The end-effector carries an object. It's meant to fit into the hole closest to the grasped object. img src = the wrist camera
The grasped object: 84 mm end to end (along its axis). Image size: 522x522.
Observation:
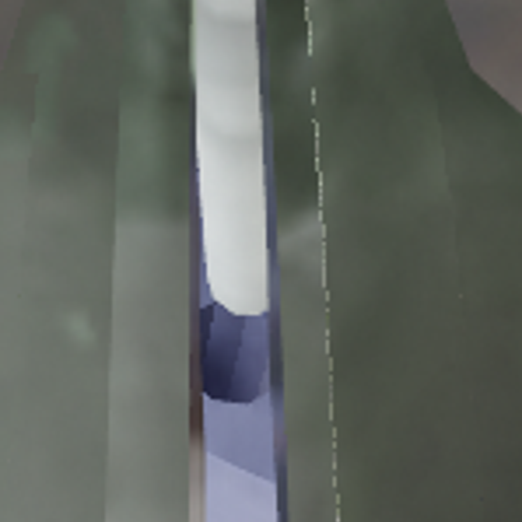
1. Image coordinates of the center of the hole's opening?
(231, 351)

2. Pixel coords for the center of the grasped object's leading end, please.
(247, 283)

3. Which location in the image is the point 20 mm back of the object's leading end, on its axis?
(241, 139)

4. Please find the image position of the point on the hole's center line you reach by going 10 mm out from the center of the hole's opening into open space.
(245, 289)

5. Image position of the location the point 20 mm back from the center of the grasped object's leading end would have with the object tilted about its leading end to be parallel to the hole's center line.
(279, 139)

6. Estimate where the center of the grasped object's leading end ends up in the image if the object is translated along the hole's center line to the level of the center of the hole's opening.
(235, 333)

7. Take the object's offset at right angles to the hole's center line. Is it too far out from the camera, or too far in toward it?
Too far out from the camera, 1.7 mm.

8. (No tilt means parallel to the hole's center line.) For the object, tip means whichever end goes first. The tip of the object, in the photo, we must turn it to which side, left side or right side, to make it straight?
left
